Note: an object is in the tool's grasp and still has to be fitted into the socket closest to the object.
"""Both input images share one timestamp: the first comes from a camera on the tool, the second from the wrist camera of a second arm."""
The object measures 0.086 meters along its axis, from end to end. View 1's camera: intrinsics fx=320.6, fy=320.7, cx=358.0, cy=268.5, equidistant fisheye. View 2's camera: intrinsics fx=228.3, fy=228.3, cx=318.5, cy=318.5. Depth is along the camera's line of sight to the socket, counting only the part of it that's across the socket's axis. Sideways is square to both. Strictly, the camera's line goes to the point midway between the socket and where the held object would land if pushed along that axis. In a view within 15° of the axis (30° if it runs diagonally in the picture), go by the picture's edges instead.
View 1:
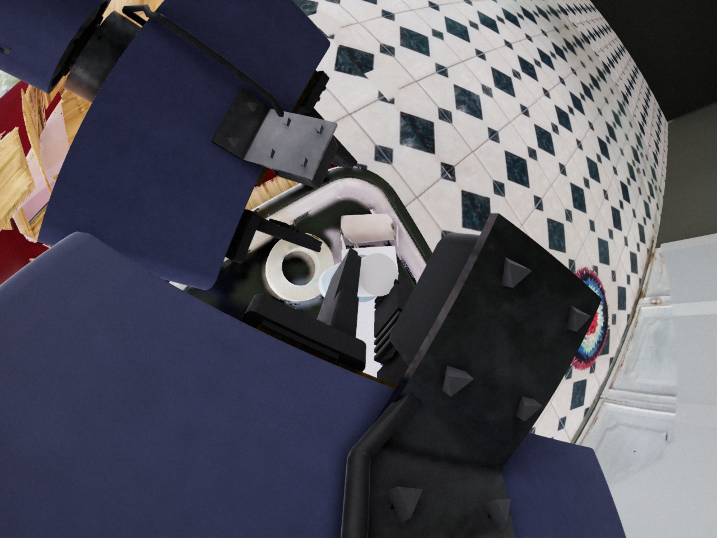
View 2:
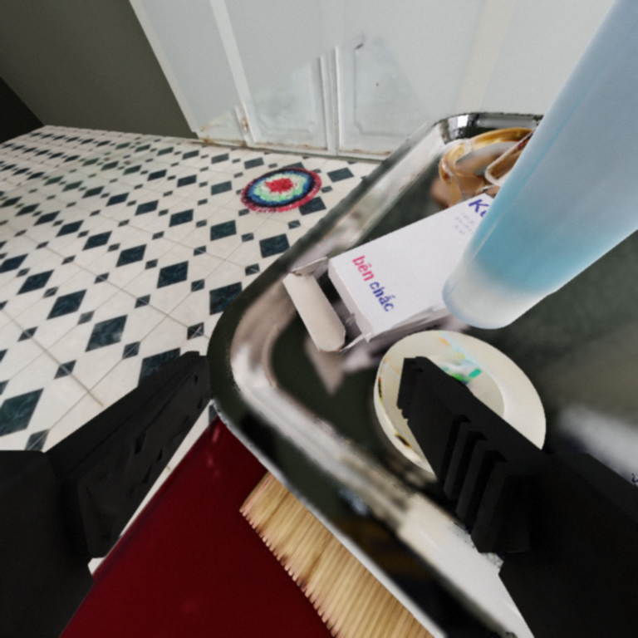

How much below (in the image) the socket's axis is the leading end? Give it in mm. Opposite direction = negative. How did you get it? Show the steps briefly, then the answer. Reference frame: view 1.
Leading end at (334, 284), socket at (301, 266)
Gap along the axis ≈ 20.9 mm
Pushed straight in, it lands at (326, 286)
Its miss has a component of 19.3 px down in the image
Scale that way ≈ 1.42 px/mm
Offset = 19.3 / 1.42 = 13.6 mm
Answer: 13.6
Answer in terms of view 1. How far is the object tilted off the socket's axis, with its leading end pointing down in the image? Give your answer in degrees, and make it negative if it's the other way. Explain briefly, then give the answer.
Leading end at (334, 284)
50 mm back along its center line: (354, 279)
If it were straight, that would be at (361, 277)
The difference has a component of 2.1 px down in the image
At about 2.01 px/mm, that's 2.1 / 2.01 = 1.0 mm
Its back end leans asin(1.0 / 50) = 1° that way, so its leading end points up in the image
Answer: -1
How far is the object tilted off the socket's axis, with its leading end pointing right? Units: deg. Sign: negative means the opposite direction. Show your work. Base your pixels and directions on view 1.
Leading end at (334, 284)
50 mm back along its center line: (354, 279)
If it were straight, that would be at (361, 277)
The difference has a component of 6.6 px left
At about 1.9 px/mm, that's 6.6 / 1.9 = 3.5 mm
Its back end leans asin(3.5 / 50) = 4° that way, so its leading end points right
Answer: 4
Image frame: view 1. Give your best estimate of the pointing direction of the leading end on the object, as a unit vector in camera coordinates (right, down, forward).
[-0.27, 0.09, 0.96]
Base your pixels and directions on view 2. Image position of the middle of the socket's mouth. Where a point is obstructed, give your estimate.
(454, 392)
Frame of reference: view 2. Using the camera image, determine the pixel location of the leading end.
(479, 297)
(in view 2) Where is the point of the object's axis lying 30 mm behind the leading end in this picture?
(563, 203)
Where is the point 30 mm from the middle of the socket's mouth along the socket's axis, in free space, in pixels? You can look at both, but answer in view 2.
(504, 352)
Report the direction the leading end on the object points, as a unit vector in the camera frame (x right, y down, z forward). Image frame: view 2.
[0.08, 0.50, 0.86]
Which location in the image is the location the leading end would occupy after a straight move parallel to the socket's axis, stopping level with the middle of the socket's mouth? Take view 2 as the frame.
(454, 332)
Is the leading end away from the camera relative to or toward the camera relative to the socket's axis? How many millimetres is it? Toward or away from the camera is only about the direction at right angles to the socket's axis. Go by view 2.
away, 19.4 mm
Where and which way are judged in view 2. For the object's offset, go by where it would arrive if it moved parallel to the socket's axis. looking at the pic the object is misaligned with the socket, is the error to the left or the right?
to the left
